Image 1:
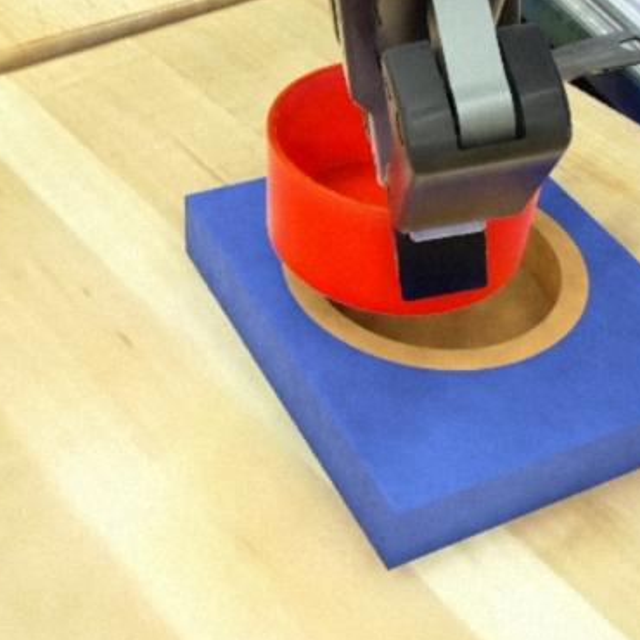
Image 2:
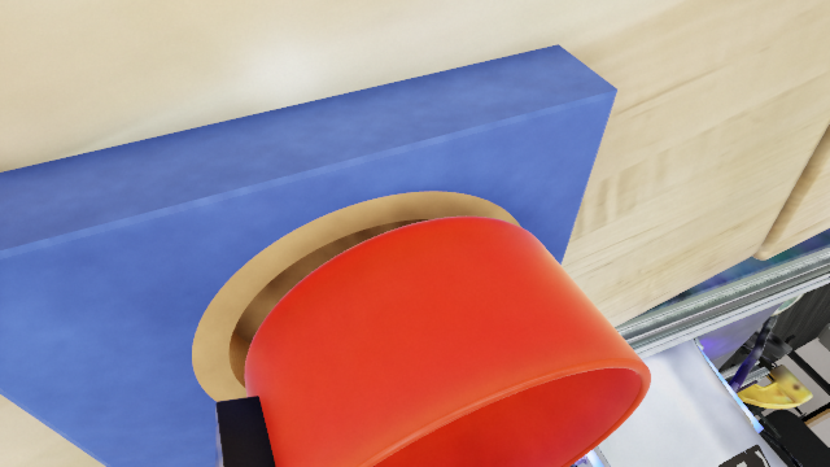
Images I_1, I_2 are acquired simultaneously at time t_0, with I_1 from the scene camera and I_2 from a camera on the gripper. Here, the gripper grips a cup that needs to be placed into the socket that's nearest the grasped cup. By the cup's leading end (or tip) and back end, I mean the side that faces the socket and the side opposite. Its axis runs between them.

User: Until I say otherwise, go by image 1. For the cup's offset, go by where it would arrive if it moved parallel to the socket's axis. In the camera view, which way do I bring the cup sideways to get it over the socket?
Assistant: To the right

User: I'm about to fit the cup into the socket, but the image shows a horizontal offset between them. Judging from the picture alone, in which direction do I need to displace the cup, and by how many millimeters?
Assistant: Right, 12.3 mm.

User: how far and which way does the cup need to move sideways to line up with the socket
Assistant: 12.3 mm right

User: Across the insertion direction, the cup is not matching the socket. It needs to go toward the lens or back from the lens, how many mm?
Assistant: Back from the lens, 4.0 mm.

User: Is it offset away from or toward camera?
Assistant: Toward
